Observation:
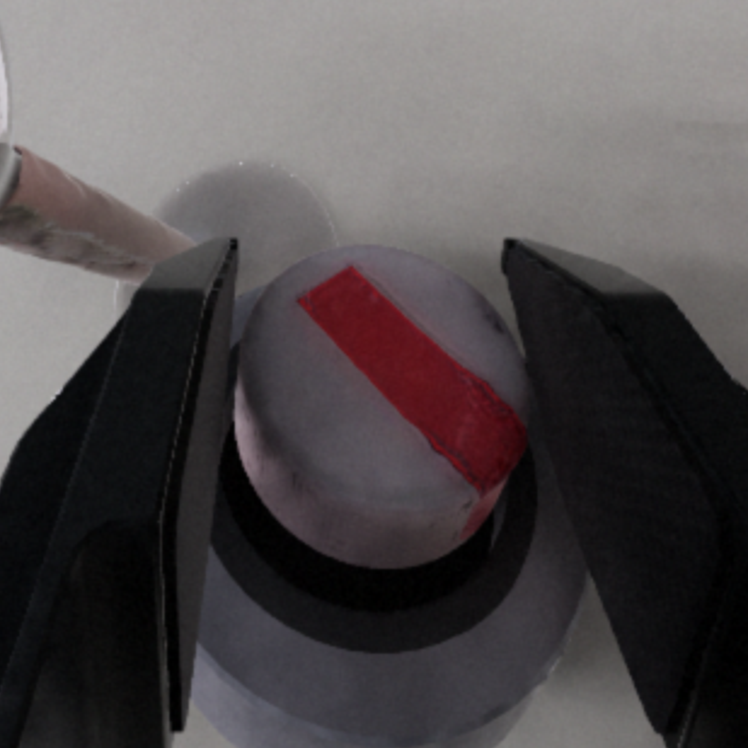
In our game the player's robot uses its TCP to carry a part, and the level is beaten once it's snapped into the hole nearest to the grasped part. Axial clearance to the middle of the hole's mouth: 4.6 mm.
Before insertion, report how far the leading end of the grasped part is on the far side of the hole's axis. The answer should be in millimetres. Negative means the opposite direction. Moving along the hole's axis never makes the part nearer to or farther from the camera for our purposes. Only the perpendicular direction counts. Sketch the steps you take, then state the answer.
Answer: Leading end at (369, 410), hole at (362, 439)
Gap along the axis ≈ 4.6 mm
Pushed straight in, it lands at (366, 428)
Its miss has a component of 11.3 px away from the camera
Scale that way ≈ 6.45 px/mm
Offset = 11.3 / 6.45 = 1.8 mm
=> 1.8
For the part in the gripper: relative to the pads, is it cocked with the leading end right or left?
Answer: Left
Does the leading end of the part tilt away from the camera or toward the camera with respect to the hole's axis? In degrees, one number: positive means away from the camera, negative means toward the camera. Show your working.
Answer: Leading end at (369, 410)
10 mm back along its center line: (379, 371)
If it were straight, that would be at (378, 367)
The difference has a component of 3.6 px toward the camera
At about 6.34 px/mm, that's 3.6 / 6.34 = 0.6 mm
Its back end leans asin(0.6 / 10) = 3° that way, so its leading end points away from the camera
=> 3
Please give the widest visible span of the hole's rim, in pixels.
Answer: 308 px
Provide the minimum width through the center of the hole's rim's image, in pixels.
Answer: 273 px
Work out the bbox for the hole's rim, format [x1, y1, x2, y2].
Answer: [218, 320, 508, 611]
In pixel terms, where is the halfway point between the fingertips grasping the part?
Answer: (370, 253)
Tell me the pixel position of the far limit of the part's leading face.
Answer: (390, 301)
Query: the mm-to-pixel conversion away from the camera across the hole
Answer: 6.5
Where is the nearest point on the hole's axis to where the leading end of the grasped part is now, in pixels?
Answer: (365, 421)
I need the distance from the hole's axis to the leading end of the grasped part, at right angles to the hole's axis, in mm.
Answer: 1.8 mm
